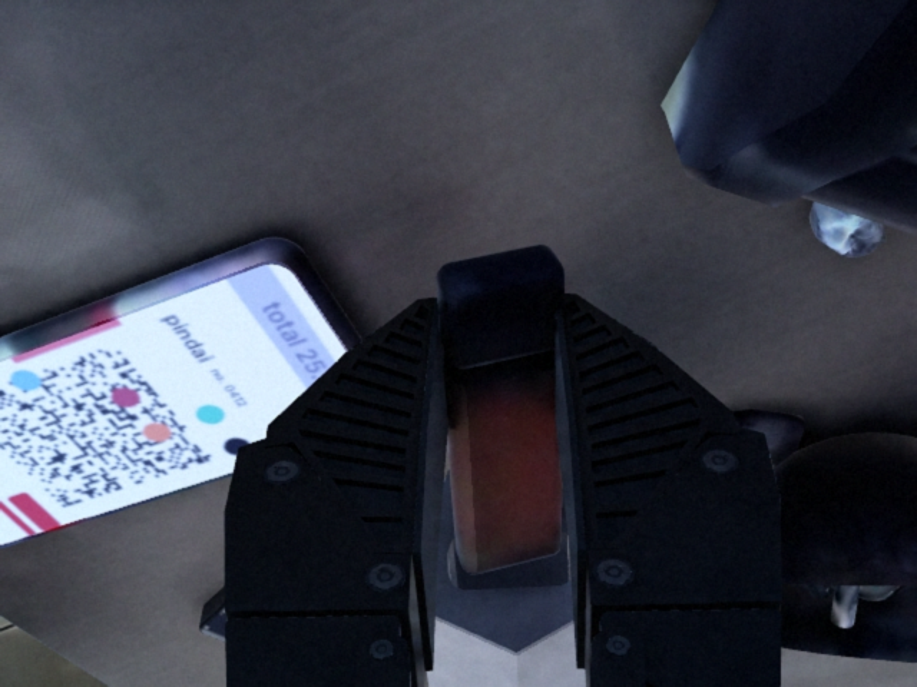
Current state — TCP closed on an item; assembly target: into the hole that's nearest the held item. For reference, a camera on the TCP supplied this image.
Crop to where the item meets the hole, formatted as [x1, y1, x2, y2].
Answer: [310, 240, 720, 650]
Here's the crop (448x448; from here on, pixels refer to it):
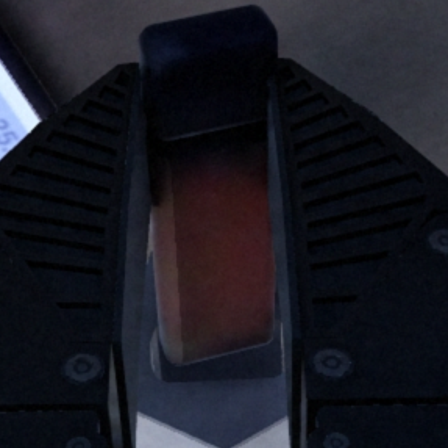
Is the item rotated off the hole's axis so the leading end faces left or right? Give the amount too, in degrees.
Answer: 1° left
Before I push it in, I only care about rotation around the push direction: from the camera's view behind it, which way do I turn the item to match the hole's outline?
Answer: Clockwise
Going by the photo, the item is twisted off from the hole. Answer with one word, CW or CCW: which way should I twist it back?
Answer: CW
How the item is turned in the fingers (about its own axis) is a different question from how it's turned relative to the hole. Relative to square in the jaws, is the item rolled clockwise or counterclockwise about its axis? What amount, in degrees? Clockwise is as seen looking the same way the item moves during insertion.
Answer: 16° counterclockwise
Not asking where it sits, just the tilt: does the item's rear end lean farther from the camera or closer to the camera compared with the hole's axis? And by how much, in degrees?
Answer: 1° farther
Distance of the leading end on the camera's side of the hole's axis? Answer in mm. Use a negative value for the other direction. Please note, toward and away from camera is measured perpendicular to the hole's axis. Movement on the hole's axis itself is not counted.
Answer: -0.2
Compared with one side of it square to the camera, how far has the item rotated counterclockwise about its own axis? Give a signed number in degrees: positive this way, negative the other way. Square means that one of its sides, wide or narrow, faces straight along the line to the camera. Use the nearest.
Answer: 16
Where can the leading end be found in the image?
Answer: (217, 342)
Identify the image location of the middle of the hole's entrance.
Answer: (219, 348)
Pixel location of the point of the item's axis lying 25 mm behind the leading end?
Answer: (214, 261)
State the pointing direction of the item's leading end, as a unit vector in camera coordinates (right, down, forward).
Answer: [0.05, 0.75, 0.66]
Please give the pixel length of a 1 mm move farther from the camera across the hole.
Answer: 4.0
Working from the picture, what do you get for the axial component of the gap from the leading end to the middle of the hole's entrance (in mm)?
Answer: 1.9
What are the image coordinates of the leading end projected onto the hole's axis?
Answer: (219, 343)
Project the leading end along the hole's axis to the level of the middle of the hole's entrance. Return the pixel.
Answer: (217, 348)
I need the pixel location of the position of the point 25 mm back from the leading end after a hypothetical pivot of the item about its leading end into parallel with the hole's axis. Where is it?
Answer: (212, 262)
